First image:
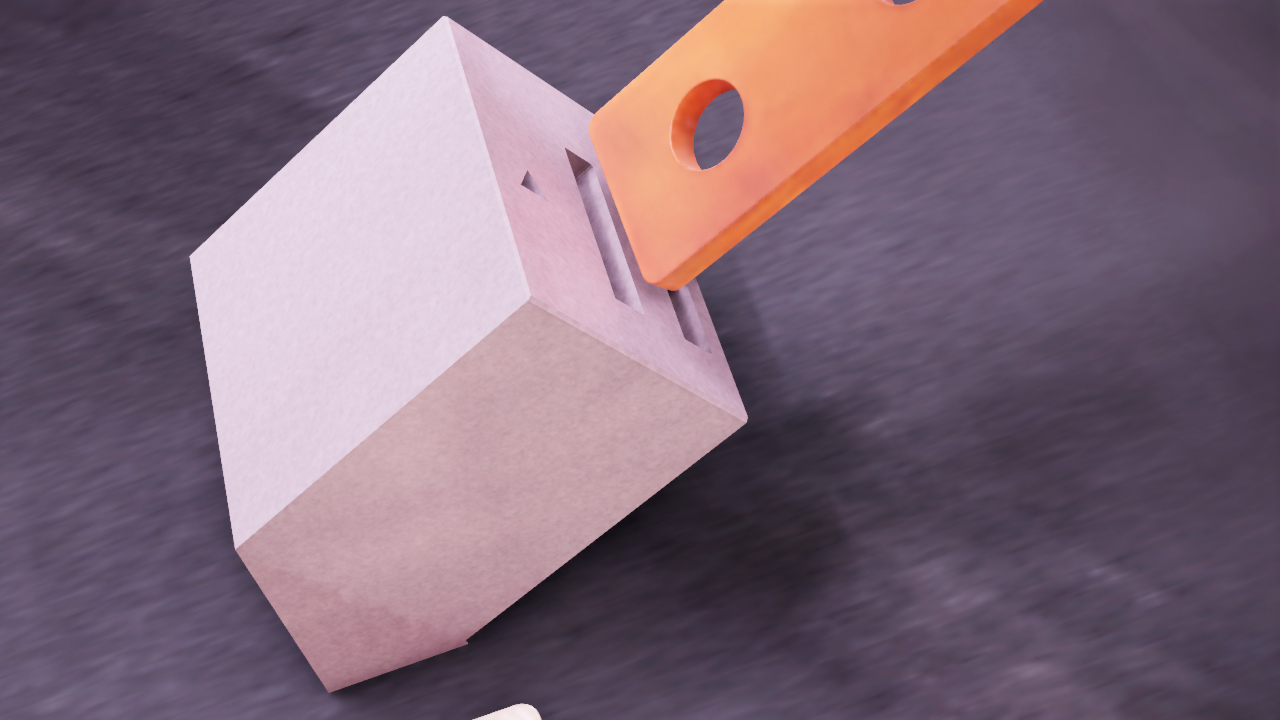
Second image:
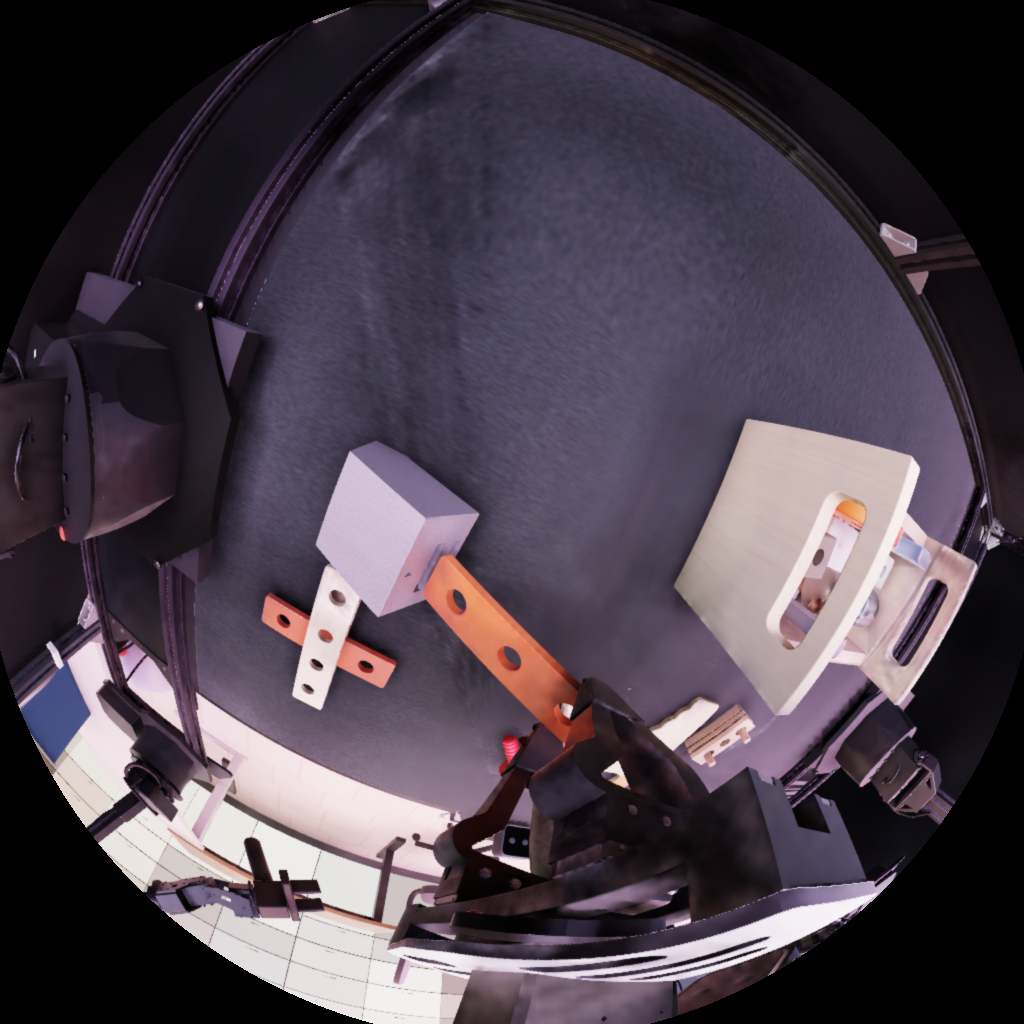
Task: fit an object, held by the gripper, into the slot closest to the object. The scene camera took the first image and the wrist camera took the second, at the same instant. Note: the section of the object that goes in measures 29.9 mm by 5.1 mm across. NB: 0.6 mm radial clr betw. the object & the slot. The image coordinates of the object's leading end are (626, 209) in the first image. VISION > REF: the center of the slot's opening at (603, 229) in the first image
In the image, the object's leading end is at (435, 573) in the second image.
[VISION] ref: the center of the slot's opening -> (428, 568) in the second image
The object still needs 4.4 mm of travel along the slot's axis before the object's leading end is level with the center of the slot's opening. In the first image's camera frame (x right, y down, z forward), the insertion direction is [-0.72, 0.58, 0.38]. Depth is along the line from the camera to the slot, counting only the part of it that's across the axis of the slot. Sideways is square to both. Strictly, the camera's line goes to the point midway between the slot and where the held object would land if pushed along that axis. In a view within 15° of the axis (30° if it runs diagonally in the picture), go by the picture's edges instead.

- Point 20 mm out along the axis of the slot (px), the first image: (707, 141)
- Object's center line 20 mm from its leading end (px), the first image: (728, 125)
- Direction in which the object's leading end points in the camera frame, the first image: [-0.69, 0.54, 0.48]
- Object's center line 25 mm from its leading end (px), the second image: (468, 610)
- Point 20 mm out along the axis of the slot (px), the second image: (457, 594)
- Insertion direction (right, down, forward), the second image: [-0.76, -0.56, 0.33]
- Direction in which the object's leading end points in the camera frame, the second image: [-0.69, -0.63, 0.36]
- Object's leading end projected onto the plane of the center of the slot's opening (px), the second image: (428, 568)
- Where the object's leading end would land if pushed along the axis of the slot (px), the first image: (603, 228)

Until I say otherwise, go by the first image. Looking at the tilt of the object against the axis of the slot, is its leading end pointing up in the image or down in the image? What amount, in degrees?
1° up

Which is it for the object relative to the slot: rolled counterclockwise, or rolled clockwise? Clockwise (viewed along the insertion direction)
Counterclockwise

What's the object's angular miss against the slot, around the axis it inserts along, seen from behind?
10 degrees counterclockwise

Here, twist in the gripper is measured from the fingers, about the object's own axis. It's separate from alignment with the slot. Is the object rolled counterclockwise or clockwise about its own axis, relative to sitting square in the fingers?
Counterclockwise

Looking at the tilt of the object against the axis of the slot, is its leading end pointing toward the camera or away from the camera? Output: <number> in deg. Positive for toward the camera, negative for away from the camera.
-6

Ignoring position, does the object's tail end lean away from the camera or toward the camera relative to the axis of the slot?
Toward

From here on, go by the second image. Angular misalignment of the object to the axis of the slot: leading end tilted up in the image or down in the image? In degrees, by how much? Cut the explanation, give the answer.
6° up

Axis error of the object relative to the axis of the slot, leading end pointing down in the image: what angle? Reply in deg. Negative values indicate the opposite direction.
-6
